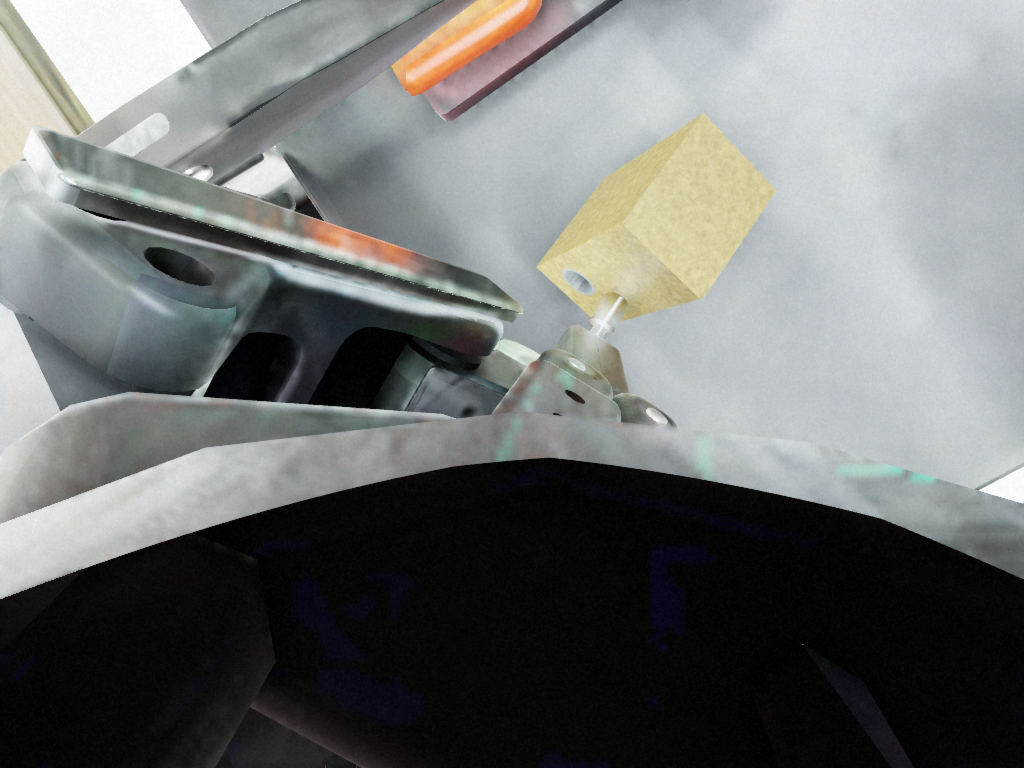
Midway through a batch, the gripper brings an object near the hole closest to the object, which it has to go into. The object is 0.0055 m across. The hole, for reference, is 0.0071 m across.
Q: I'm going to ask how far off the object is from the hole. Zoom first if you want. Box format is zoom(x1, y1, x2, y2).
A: zoom(520, 210, 690, 380)
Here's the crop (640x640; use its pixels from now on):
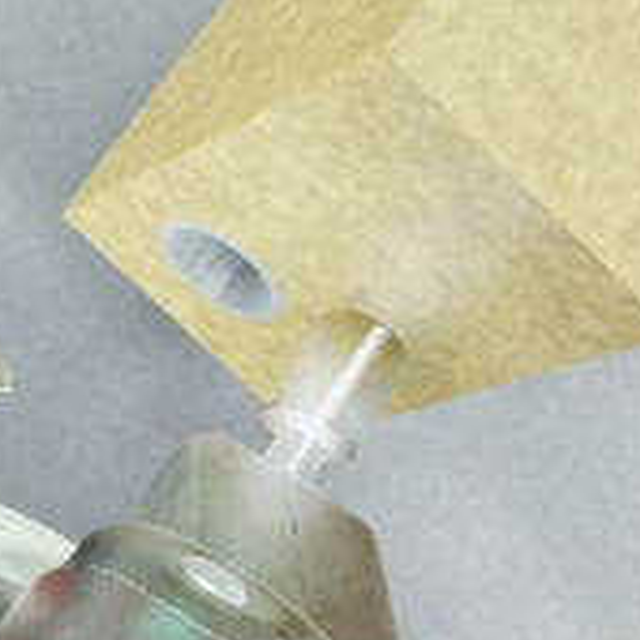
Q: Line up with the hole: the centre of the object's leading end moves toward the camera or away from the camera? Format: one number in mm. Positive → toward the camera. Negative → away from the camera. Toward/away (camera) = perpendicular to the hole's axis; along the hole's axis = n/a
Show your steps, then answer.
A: Leading end at [367, 336], hole at [219, 271]
Gap along the axis ≈ 0.8 mm
Pushed straight in, it lands at [375, 326]
Its miss has a component of 46.5 px toward the camera
Scale that way ≈ 7.58 px/mm
Offset = 46.5 / 7.58 = 6.1 mm
=> -6.1
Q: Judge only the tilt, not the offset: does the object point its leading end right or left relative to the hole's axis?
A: left
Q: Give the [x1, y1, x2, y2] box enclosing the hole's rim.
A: [169, 228, 271, 312]
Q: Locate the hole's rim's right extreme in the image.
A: [269, 307]
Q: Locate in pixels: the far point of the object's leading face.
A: [354, 353]
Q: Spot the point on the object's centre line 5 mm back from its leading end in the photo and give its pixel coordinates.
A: [325, 406]
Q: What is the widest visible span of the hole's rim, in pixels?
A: 121 px
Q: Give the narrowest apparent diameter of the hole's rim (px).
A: 52 px
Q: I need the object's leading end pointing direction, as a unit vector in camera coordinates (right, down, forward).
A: [0.52, -0.81, 0.27]
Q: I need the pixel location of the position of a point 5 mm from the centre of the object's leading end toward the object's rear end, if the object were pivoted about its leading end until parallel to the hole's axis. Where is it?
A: [320, 403]
